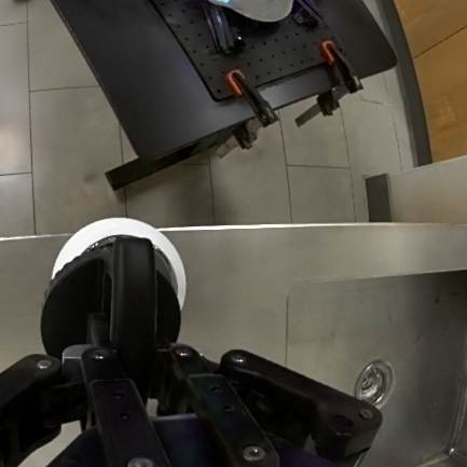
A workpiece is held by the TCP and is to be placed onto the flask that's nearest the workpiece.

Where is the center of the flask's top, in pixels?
(124, 290)
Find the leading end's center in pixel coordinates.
(106, 313)
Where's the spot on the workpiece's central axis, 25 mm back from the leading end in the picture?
(115, 329)
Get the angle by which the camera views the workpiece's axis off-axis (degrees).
20.0
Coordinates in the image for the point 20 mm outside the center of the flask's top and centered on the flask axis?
(127, 293)
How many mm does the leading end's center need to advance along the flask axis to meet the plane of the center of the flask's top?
Unclear when looking along the axis: probably 0 to 23 mm. A side view would help.
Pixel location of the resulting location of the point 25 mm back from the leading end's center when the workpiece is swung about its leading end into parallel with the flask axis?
(108, 321)
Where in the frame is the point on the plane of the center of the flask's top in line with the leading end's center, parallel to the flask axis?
(105, 308)
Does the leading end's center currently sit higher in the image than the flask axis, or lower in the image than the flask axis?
lower
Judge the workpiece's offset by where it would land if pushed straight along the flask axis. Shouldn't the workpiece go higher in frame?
Yes
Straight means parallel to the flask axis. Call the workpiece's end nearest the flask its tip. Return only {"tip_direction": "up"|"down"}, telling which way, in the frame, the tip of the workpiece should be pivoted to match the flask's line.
{"tip_direction": "down"}
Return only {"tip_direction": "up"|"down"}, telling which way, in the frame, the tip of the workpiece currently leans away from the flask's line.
{"tip_direction": "up"}
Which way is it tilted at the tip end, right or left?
left
